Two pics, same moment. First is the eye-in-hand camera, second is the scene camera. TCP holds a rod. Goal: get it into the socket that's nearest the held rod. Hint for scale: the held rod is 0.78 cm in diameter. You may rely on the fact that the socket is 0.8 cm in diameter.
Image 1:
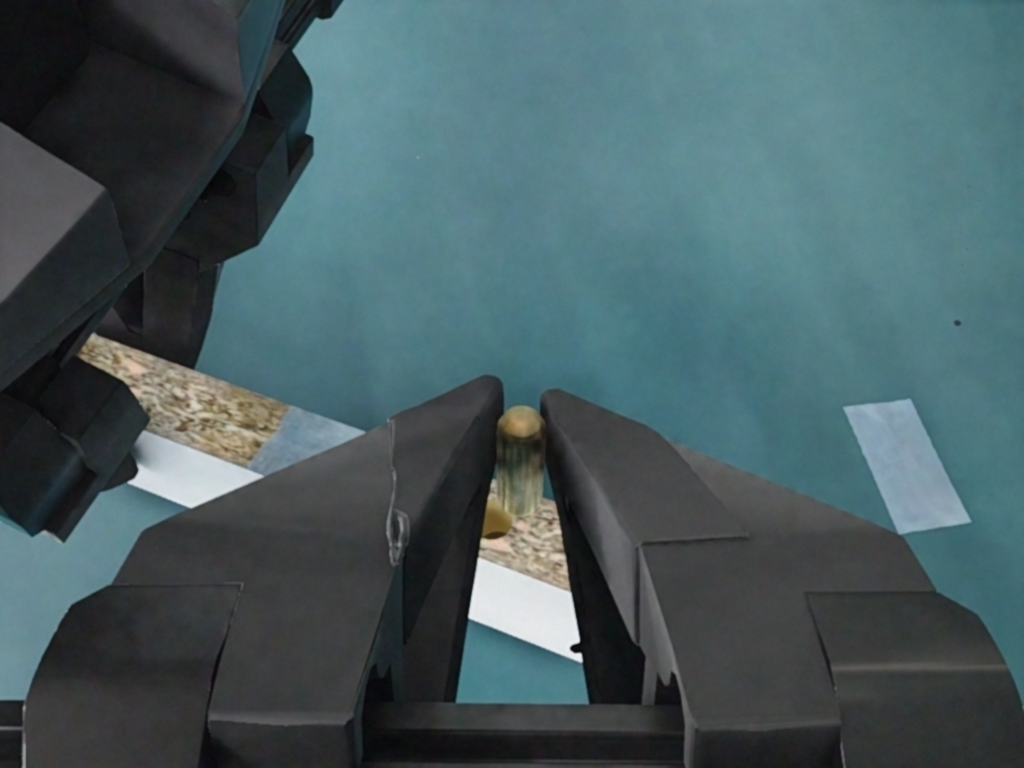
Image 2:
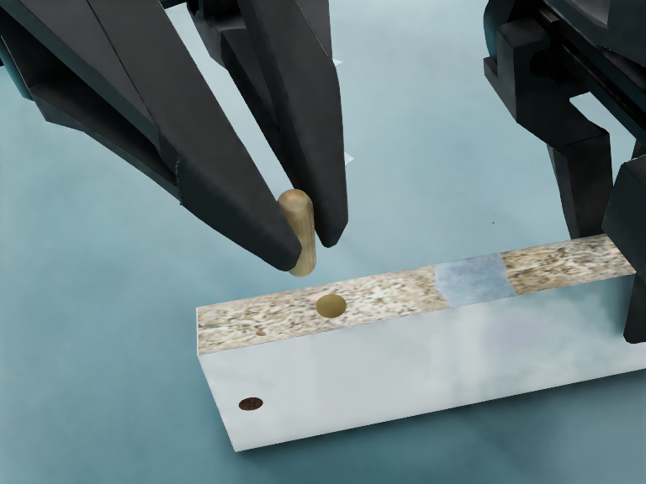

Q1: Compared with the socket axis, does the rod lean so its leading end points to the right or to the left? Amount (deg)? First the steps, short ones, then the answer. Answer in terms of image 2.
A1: Leading end at (300, 267)
20 mm back along its center line: (295, 214)
If it were straight, that would be at (293, 203)
The difference has a component of 1.1 px to the right
At about 4.74 px/mm, that's 1.1 / 4.74 = 0.2 mm
Its top leans asin(0.2 / 20) = 1° that way, so its leading end points to the left
Final answer: 1° left
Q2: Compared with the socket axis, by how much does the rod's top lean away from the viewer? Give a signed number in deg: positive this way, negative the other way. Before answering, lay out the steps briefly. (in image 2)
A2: If it were straight, the rod would be seen about 43° from end-on
It's seen about 33° from end-on
Its top leans 43 - 33 = 10° toward the viewer, so its leading end points away from the viewer
Final answer: -10
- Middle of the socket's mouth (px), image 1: (491, 520)
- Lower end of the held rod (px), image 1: (519, 502)
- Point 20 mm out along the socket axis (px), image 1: (482, 478)
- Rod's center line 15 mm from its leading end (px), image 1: (520, 454)
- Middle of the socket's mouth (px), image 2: (331, 306)
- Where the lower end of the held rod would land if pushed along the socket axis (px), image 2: (305, 309)
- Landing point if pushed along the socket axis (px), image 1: (523, 533)
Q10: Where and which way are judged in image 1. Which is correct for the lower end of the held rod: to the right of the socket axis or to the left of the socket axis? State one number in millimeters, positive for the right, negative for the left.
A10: 5.5
